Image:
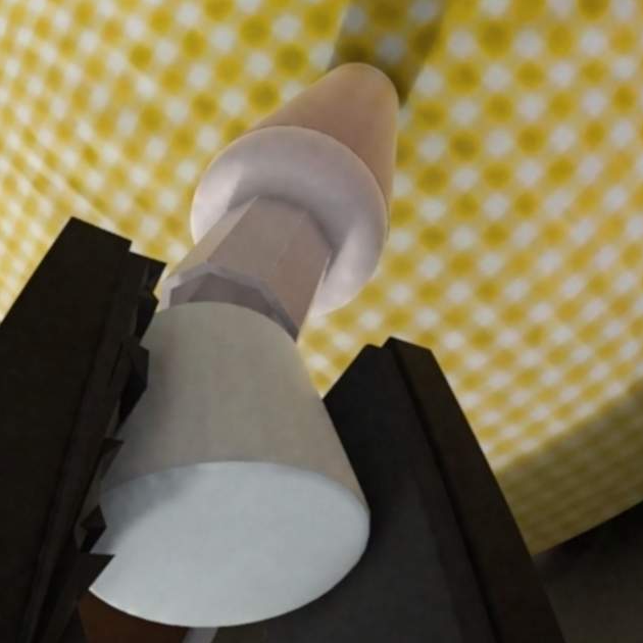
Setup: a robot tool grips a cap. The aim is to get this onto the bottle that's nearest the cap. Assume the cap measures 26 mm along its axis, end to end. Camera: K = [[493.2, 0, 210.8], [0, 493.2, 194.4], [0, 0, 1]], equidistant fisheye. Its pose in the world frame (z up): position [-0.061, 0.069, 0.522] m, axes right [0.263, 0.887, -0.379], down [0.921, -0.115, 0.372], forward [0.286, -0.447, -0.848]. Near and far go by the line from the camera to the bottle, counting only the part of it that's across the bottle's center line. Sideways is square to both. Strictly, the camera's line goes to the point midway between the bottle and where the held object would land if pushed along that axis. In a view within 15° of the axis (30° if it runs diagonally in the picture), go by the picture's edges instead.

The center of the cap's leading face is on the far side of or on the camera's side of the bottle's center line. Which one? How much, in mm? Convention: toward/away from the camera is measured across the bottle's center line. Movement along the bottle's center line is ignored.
3.0 mm to the far side
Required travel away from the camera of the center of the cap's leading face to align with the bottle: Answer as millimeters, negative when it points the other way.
-3.0
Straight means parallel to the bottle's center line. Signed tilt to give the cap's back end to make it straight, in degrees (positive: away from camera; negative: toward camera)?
+21°
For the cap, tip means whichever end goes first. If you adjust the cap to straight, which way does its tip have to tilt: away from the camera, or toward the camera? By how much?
Toward the camera, 21 degrees
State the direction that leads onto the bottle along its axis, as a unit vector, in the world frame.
[0.00, 0.00, -1.00]
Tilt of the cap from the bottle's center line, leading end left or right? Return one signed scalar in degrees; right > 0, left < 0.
-19
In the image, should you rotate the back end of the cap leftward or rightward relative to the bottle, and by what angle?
Leftward, 19°
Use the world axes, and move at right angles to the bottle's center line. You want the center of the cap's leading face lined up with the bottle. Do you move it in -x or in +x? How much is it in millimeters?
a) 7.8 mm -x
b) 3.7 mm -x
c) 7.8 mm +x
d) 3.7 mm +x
b
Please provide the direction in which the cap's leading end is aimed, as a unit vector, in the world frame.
[0.06, -0.47, -0.88]
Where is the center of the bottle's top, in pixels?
x=222, y=330
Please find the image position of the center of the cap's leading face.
x=204, y=392
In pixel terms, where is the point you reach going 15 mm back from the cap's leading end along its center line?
x=212, y=477
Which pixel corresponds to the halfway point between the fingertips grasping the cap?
x=215, y=389
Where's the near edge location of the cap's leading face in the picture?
x=242, y=305
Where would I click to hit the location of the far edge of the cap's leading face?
x=172, y=462
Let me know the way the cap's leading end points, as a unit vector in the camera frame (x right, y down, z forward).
[-0.06, -0.22, 0.97]
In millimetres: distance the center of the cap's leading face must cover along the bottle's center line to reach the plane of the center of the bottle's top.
8.4 mm
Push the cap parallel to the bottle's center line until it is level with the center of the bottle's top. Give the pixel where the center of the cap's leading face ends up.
x=228, y=351
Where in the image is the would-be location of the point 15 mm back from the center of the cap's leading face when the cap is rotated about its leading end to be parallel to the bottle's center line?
x=148, y=484
